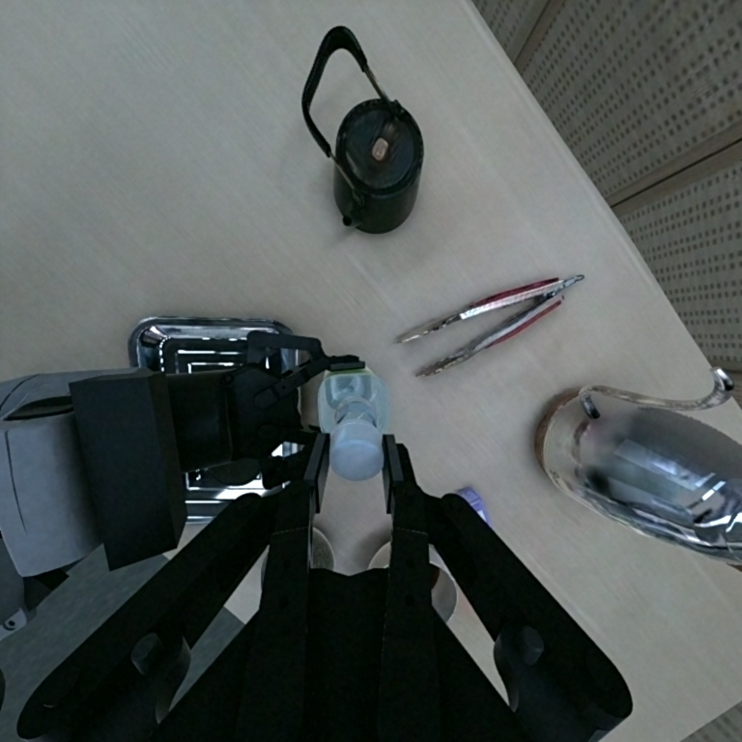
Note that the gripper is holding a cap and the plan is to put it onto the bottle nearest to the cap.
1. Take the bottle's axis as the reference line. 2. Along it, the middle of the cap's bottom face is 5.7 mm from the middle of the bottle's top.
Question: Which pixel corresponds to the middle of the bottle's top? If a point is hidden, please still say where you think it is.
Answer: [356, 428]

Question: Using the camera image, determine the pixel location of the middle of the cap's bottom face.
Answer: [355, 438]

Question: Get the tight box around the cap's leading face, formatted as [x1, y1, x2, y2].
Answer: [330, 418, 380, 457]

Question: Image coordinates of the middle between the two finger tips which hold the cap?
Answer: [355, 452]

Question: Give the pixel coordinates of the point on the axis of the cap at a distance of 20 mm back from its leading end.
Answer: [353, 463]

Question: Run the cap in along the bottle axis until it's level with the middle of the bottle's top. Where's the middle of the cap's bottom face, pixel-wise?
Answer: [355, 435]

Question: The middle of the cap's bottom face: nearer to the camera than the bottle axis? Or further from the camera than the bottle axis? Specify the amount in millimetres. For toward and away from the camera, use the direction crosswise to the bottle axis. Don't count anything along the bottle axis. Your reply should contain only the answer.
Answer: further, 4.7 mm

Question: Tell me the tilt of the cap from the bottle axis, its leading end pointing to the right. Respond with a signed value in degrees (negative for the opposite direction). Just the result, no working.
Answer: 1

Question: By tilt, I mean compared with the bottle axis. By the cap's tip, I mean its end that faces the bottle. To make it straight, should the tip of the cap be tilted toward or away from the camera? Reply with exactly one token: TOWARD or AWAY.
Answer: AWAY

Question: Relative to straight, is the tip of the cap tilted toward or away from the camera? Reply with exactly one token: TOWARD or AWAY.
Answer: TOWARD
